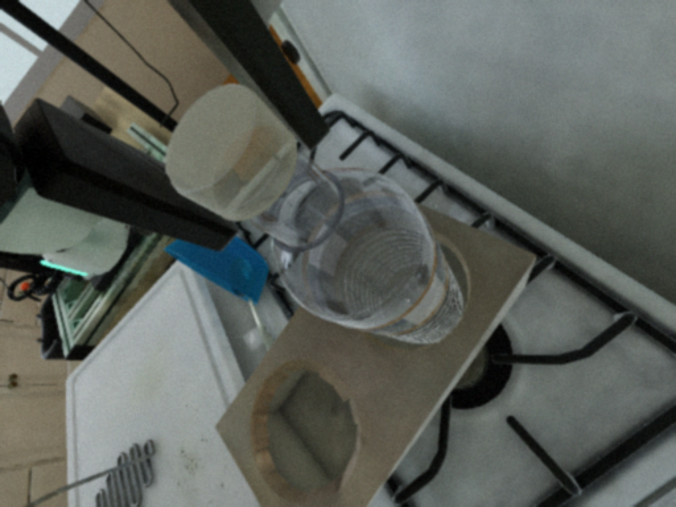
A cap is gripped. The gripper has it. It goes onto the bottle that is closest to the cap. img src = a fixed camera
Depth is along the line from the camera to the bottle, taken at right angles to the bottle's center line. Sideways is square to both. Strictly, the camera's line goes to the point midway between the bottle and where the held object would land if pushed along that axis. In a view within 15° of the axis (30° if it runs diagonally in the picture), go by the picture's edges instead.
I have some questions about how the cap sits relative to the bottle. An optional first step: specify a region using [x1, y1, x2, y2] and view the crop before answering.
[200, 100, 390, 290]
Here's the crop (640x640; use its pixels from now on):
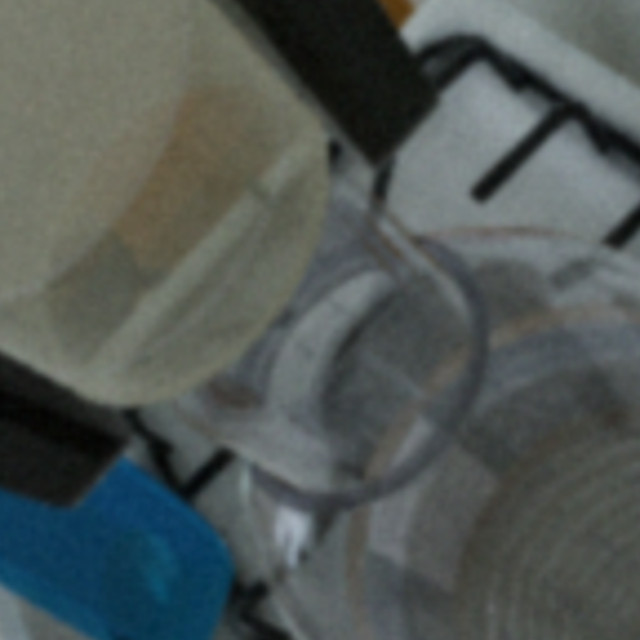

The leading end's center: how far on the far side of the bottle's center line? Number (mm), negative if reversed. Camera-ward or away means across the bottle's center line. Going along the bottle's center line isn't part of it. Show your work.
Leading end at (171, 231), bottle at (278, 309)
Gap along the axis ≈ 11.8 mm
Pushed straight on, it lands at (270, 310)
Its miss has a component of 5.8 px further from the camera
Scale that way ≈ 8.03 px/mm
Offset = 5.8 / 8.03 = 0.7 mm
Answer: 0.7

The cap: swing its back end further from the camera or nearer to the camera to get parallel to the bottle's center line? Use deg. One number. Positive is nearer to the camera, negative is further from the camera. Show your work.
If it were straight, the cap would be seen about 57° from end-on
It's seen about 52° from end-on
Its back end leans 57 - 52 = 5° nearer to the camera, so its leading end points further from the camera
Answer: -5
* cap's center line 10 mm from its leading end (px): (65, 151)
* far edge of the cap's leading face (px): (82, 161)
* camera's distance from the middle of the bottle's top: 8.3 cm
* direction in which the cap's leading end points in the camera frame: [0.42, 0.26, 0.87]
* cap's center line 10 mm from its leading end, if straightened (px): (61, 145)
